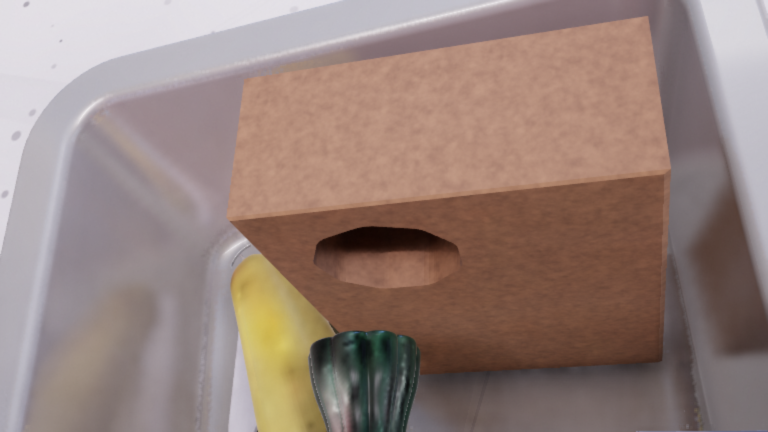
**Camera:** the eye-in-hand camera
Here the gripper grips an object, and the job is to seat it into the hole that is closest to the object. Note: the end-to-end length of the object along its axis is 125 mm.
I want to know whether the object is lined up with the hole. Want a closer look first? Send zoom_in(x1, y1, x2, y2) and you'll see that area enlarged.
zoom_in(190, 102, 520, 432)
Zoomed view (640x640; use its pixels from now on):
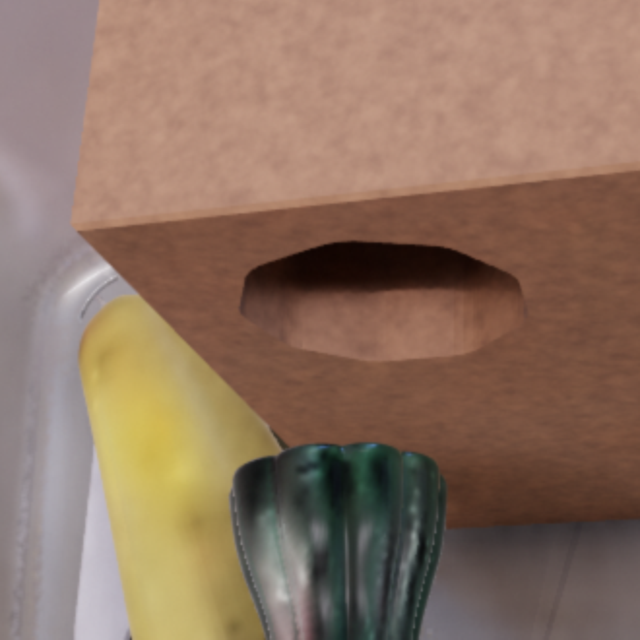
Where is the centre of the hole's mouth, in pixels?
[382, 305]
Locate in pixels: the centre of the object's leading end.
[339, 470]
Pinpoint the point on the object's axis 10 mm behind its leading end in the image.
[337, 563]
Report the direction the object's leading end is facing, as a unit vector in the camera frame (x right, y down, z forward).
[0.02, -0.89, 0.46]
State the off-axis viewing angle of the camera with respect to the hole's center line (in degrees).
65.9
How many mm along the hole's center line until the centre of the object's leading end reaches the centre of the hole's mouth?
12 mm
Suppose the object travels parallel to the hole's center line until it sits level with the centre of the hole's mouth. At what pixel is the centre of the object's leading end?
[344, 366]
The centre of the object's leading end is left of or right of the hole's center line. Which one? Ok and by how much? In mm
4 mm left
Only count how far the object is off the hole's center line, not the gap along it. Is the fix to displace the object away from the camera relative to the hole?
No
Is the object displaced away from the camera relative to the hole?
Yes
